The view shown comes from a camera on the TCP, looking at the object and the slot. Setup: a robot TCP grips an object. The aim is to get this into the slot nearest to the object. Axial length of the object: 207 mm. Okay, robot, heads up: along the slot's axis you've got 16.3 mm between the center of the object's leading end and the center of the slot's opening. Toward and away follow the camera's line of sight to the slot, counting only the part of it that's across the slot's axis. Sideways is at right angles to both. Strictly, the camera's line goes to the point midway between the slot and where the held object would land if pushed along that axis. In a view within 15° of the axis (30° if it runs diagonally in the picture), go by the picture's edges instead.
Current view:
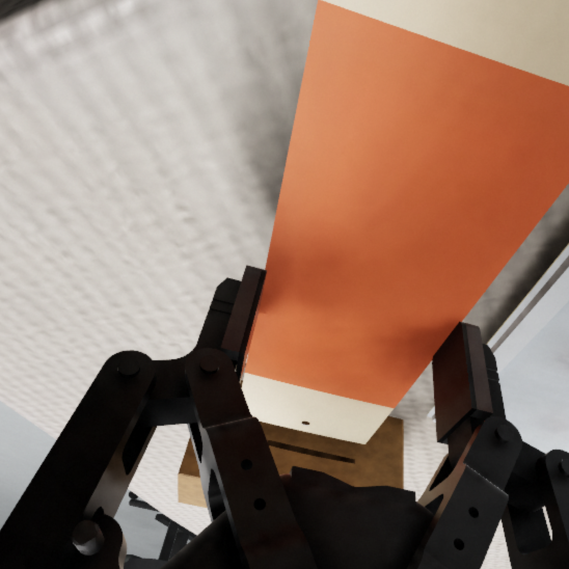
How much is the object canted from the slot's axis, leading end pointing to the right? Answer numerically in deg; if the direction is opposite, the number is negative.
+1

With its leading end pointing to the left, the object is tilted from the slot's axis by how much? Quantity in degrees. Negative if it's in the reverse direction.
-1

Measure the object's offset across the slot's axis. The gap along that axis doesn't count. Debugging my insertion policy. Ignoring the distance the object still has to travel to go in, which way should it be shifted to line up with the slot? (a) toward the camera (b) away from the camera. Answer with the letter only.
a

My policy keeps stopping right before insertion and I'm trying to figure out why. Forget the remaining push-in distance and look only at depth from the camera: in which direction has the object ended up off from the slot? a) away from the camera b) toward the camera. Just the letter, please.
a

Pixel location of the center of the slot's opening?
(292, 448)

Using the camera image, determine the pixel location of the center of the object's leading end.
(301, 430)

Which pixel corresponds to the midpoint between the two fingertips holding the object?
(356, 315)

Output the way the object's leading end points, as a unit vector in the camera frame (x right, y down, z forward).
[-0.23, 0.55, 0.80]

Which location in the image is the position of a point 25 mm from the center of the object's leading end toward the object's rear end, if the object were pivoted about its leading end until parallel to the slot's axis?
(313, 405)

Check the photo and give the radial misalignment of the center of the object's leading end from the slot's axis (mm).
3.0 mm
